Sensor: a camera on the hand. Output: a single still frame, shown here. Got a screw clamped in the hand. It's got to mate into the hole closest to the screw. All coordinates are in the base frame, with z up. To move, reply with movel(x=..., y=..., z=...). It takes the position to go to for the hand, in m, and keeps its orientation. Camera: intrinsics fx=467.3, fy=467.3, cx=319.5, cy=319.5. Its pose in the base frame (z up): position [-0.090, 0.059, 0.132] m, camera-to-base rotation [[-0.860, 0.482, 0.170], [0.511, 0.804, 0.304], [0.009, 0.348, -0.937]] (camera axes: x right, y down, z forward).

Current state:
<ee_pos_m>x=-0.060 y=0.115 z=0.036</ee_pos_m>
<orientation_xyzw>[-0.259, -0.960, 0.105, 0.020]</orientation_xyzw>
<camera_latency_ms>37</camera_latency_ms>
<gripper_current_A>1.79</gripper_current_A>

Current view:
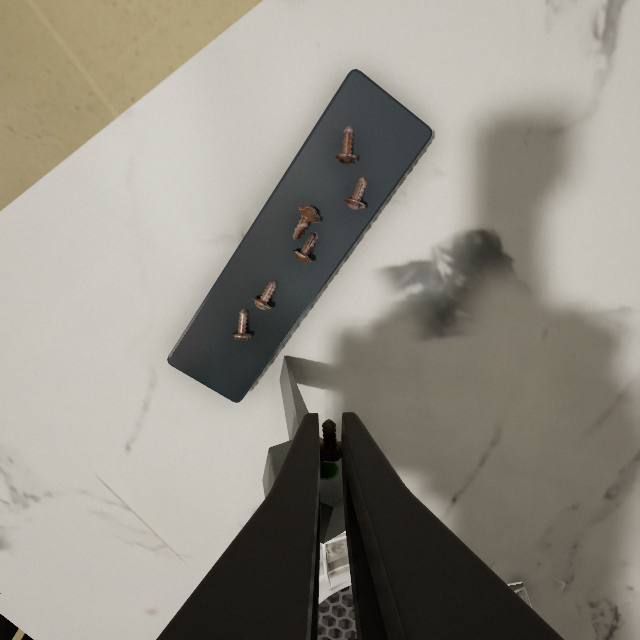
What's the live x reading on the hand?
-0.060

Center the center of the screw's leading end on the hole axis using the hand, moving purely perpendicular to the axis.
movel(x=-0.060, y=0.115, z=0.027)
